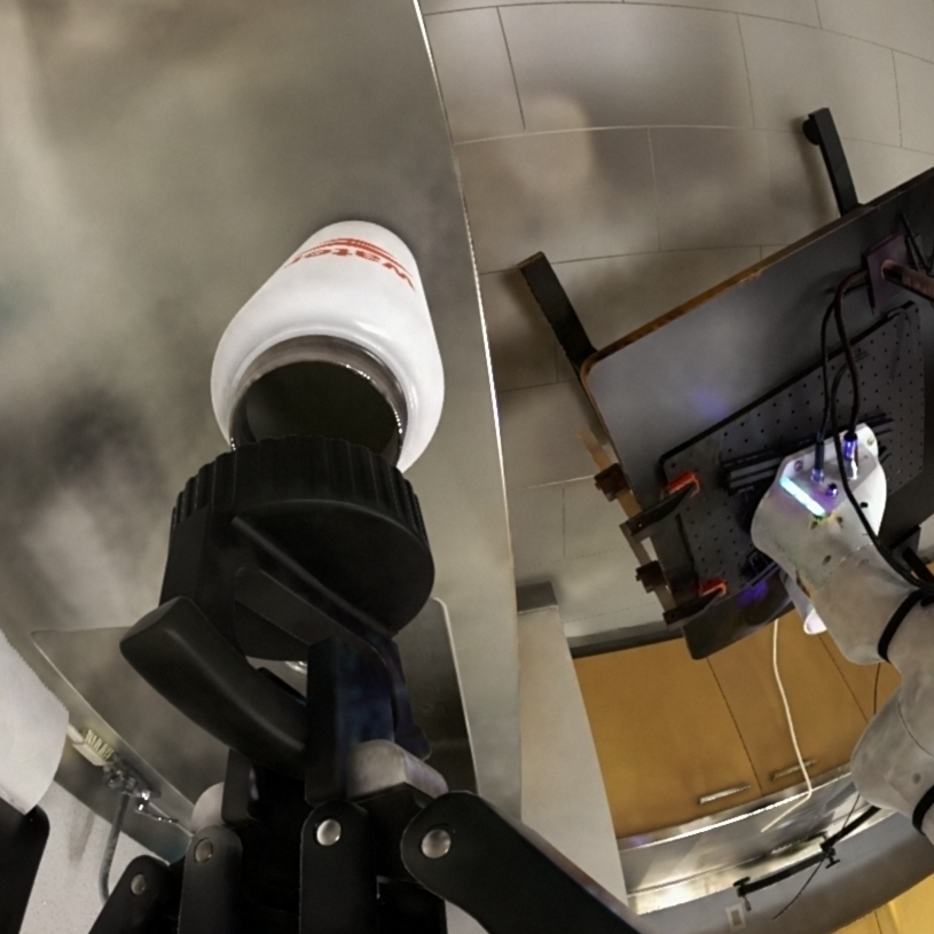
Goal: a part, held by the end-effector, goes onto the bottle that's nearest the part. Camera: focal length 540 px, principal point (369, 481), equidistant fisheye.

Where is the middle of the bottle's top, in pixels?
(314, 440)
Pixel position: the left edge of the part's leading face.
(171, 522)
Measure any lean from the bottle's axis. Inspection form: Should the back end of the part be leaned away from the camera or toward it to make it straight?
The back end should be leaned 6° toward the camera.
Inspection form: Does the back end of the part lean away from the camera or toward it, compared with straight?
The back end leans 6° away from the camera.
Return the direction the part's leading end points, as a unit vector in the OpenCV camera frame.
[-0.13, -0.67, 0.73]
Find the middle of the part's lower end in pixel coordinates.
(296, 533)
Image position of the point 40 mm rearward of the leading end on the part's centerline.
(304, 662)
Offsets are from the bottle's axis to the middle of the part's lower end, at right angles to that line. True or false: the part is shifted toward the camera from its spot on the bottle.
False
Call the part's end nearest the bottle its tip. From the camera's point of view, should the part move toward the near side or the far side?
Toward the near side.
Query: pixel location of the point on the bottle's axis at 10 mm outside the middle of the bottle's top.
(310, 456)
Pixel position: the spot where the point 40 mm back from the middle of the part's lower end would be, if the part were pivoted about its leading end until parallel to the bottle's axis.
(272, 647)
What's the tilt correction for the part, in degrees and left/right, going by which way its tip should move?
11° right
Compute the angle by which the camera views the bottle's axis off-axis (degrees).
30°
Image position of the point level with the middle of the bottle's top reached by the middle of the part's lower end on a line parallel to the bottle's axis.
(312, 463)
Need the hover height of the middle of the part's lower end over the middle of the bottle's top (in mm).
36.8 mm
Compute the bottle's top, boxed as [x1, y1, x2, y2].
[228, 356, 403, 511]
